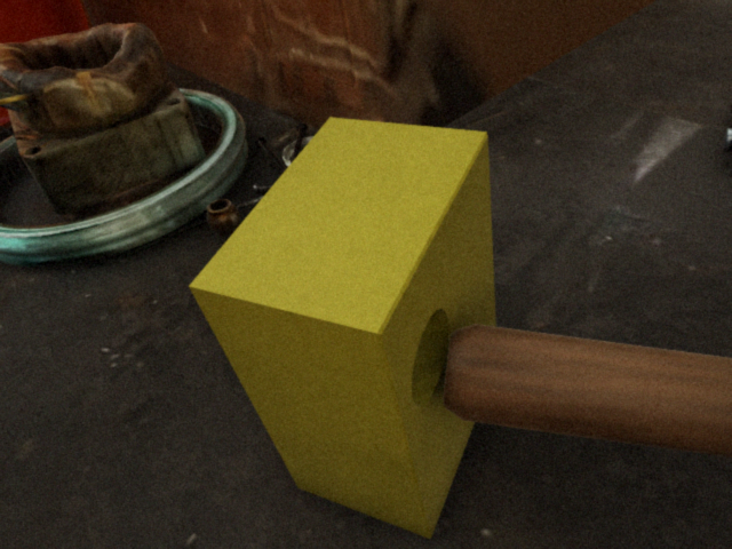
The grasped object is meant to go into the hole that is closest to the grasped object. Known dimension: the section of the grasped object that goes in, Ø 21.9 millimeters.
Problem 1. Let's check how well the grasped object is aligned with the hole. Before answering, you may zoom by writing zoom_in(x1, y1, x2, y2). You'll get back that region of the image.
zoom_in(302, 119, 732, 549)
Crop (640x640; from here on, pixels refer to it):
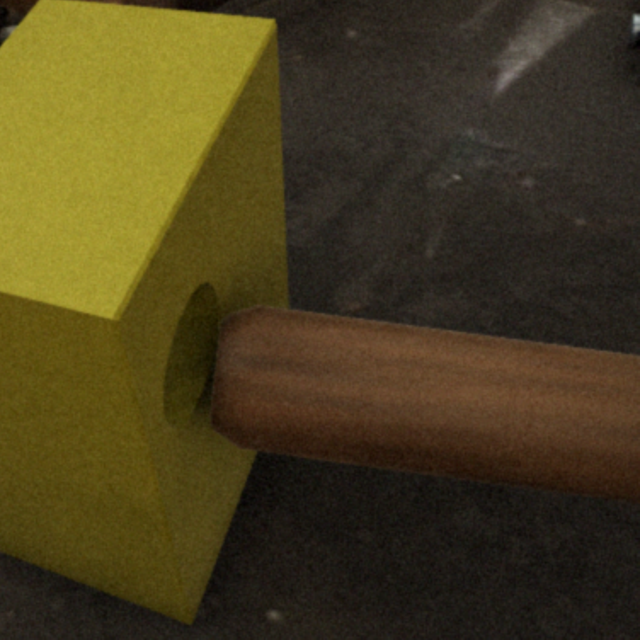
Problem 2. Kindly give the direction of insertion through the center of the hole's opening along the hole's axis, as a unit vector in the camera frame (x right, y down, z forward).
[-0.89, -0.19, 0.41]
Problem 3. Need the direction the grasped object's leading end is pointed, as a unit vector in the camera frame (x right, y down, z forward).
[-0.98, -0.12, 0.14]
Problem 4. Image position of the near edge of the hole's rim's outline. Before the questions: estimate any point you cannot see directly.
(169, 349)
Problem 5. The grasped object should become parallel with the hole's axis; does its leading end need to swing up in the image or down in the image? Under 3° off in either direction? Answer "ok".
Up
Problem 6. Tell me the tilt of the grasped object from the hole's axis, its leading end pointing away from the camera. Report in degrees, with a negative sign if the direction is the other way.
-15
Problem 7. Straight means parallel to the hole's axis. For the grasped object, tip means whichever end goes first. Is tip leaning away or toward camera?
toward
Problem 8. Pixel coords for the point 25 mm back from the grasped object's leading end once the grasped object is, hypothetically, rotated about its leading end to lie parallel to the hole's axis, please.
(380, 414)
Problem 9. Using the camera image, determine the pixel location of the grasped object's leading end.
(215, 371)
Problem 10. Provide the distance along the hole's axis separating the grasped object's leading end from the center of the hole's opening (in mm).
3.3
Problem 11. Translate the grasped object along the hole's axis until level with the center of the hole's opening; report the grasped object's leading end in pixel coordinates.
(195, 366)
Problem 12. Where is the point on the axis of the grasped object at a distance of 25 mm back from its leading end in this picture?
(381, 394)
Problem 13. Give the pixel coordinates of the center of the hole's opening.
(192, 355)
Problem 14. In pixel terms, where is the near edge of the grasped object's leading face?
(215, 369)
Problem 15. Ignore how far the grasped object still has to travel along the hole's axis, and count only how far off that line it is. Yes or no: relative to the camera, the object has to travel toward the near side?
Yes
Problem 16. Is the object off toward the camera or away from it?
away
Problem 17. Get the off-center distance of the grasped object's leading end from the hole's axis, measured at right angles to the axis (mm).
3.3
